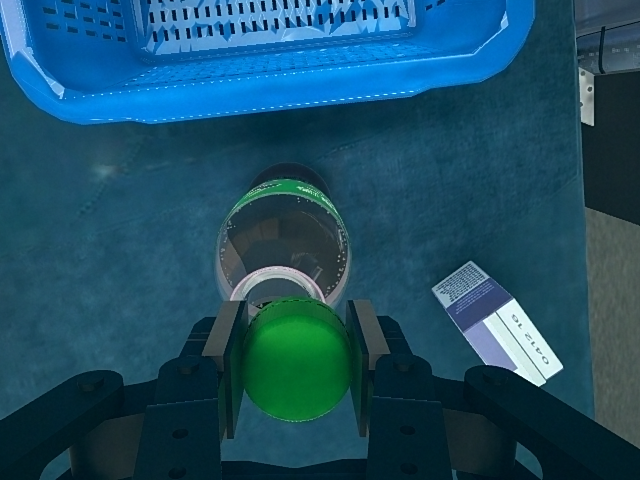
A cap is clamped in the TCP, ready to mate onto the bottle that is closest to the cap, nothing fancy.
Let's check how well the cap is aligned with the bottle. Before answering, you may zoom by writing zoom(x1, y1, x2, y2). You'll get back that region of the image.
zoom(180, 240, 370, 430)
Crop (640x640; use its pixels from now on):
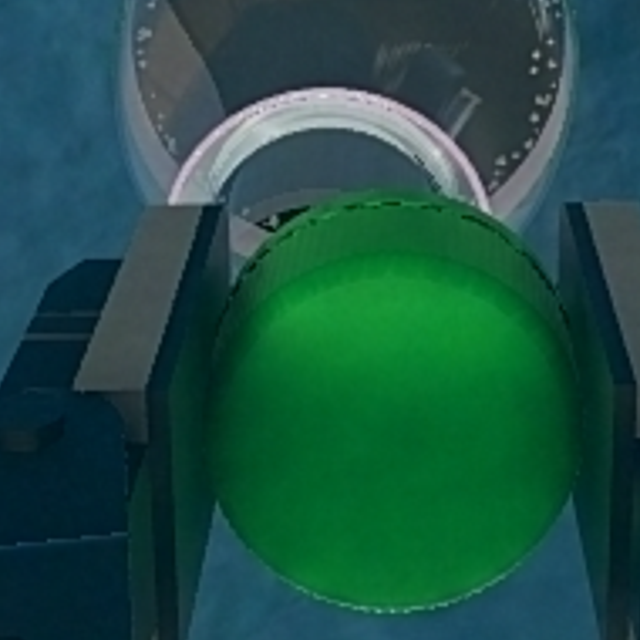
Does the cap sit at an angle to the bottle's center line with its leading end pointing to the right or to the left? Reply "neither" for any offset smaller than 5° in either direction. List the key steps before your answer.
Leading end at [393, 359]
10 mm back along its center line: [393, 407]
If it were straight, that would be at [392, 414]
The difference has a component of 0.5 px to the right
At about 12.43 px/mm, that's 0.5 / 12.43 = 0.0 mm
Its rear end leans asin(0.0 / 10) = 0° that way
So: neither
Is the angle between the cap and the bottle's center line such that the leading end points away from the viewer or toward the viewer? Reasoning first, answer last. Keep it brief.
Leading end at [393, 359]
10 mm back along its center line: [393, 407]
If it were straight, that would be at [392, 414]
The difference has a component of 6.8 px toward the viewer
At about 11.34 px/mm, that's 6.8 / 11.34 = 0.6 mm
Its rear end leans asin(0.6 / 10) = 3° that way, so its leading end points away from the viewer
So: Away
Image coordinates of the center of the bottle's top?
[321, 318]
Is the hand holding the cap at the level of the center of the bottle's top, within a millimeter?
No
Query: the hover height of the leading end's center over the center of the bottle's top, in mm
8.5 mm
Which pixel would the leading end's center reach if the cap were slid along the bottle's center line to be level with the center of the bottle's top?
[393, 317]
